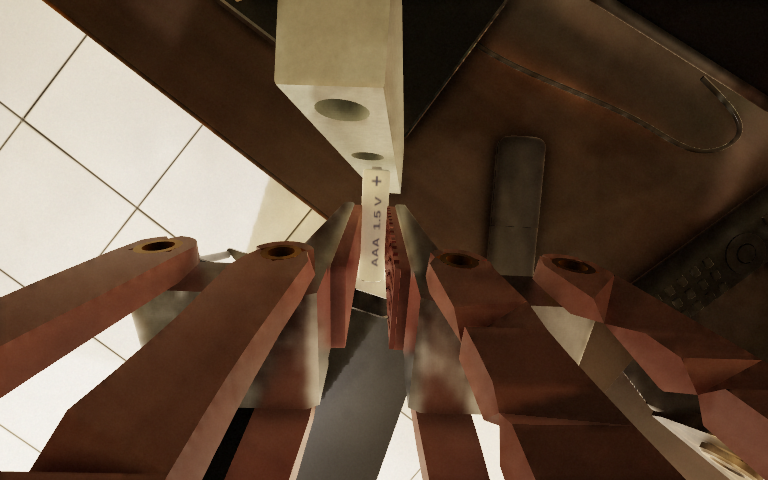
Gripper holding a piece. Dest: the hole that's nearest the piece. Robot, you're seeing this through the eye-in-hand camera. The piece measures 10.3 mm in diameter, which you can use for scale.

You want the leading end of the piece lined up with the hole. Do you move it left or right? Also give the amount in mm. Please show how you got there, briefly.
Leading end at (376, 166), hole at (367, 156)
Gap along the axis ≈ 3.0 mm
Pushed straight in, it lands at (377, 158)
Its miss has a component of 9.9 px right
Scale that way ≈ 2.7 px/mm
Offset = 9.9 / 2.7 = 3.7 mm
Answer: 3.7 mm left
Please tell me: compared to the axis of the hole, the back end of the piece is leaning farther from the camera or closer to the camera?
Farther
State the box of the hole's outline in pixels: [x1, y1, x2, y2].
[351, 152, 384, 160]
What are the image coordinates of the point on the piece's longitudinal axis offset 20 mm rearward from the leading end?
(374, 219)
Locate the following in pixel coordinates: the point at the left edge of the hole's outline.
(351, 155)
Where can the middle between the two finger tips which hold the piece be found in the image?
(373, 230)
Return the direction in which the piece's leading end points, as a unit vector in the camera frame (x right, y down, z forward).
[0.06, -0.98, -0.20]
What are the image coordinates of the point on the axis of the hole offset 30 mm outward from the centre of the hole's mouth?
(362, 238)
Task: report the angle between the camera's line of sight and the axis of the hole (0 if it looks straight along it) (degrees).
77
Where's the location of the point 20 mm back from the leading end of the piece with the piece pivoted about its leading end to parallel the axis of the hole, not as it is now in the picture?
(373, 220)
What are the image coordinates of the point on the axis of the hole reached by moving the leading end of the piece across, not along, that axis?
(367, 164)
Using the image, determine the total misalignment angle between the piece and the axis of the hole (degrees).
8
